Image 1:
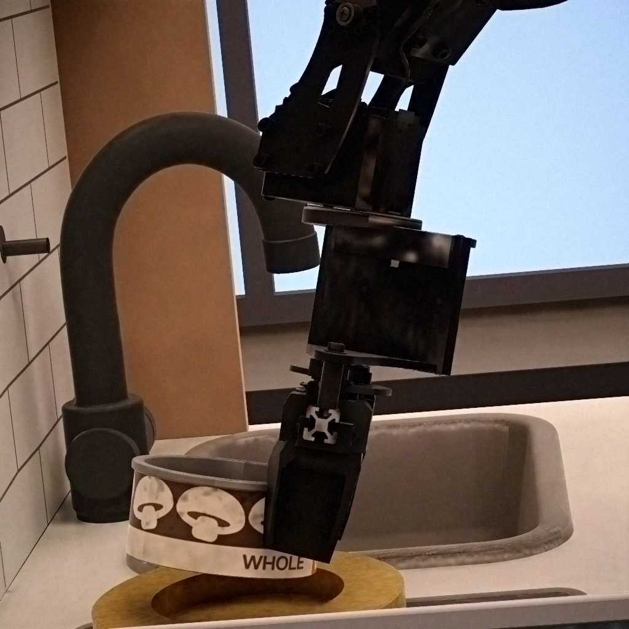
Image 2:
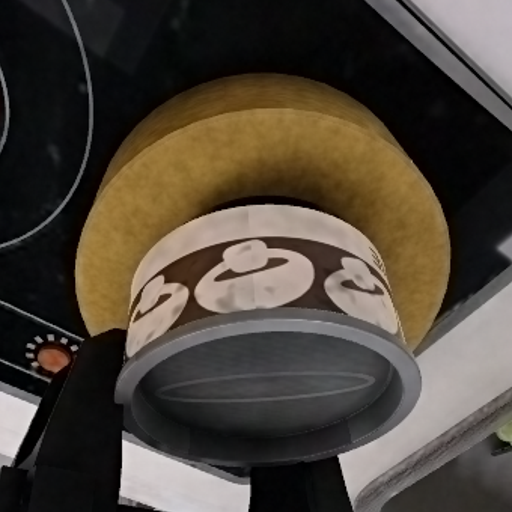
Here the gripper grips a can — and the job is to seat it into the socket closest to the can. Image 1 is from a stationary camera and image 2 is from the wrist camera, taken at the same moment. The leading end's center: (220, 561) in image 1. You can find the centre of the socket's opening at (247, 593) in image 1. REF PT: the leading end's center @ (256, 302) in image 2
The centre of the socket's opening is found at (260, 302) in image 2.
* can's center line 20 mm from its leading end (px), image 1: (227, 501)
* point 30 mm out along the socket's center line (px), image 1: (238, 506)
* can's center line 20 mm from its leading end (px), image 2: (262, 369)
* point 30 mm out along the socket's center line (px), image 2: (268, 375)
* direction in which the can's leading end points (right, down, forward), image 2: [-0.01, -0.82, 0.57]
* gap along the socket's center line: 14 mm
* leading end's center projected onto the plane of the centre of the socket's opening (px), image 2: (253, 273)
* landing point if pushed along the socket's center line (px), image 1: (225, 601)

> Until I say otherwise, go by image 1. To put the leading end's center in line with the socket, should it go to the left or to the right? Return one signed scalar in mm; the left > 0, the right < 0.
-8

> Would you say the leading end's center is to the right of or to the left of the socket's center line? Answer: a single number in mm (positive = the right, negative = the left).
-8

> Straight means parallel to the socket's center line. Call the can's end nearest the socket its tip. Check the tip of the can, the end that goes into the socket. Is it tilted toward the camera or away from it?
Toward the camera

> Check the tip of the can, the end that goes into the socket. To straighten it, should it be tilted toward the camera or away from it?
Away from it

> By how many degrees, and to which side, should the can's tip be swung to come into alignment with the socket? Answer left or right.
12 degrees, right

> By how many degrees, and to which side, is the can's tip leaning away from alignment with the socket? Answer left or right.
12 degrees, left

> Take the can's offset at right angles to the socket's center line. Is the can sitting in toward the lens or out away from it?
in

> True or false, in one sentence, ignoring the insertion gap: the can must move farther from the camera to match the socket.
True, it must move farther from the camera.

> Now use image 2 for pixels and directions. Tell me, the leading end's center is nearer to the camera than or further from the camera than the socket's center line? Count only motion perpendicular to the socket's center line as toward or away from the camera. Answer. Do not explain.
nearer

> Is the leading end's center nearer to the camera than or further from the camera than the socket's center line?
nearer
